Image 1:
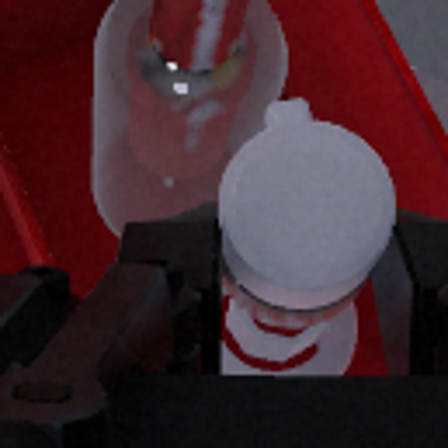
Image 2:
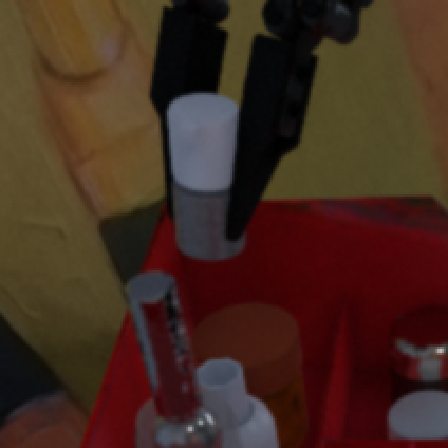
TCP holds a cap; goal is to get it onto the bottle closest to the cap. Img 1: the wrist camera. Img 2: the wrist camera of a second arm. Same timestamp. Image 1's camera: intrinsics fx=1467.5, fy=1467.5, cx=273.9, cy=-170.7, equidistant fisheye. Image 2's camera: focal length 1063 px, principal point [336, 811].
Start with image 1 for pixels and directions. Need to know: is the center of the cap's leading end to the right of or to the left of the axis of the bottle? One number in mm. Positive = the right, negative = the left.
-5.1
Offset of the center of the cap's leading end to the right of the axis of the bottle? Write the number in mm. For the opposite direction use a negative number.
-5.1
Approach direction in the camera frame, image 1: [-0.12, 0.52, 0.85]
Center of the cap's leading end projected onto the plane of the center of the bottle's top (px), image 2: [235, 369]
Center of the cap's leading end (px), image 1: [292, 253]
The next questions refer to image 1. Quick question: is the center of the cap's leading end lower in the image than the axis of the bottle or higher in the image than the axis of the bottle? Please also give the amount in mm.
Lower, 4.9 mm
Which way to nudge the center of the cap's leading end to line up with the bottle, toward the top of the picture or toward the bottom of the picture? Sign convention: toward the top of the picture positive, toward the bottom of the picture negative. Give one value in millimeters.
4.9
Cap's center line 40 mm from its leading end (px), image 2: [204, 122]
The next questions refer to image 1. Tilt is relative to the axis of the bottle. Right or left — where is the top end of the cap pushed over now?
It is pushed over to the left.
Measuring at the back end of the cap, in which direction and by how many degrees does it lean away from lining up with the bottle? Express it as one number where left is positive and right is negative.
+5°
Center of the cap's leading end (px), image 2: [211, 244]
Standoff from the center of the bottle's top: 51.5 mm
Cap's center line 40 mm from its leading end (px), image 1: [306, 209]
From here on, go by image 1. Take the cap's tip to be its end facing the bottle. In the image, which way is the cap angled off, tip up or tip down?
Tip up
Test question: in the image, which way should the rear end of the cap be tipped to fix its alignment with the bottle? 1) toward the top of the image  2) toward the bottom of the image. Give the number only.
1
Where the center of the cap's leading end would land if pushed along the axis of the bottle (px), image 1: [258, 319]
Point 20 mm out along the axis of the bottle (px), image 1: [297, 271]
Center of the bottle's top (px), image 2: [218, 373]
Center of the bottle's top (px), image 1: [284, 296]
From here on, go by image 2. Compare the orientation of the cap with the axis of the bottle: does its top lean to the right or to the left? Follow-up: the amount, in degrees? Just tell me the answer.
Right, 8°
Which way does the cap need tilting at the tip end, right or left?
Right
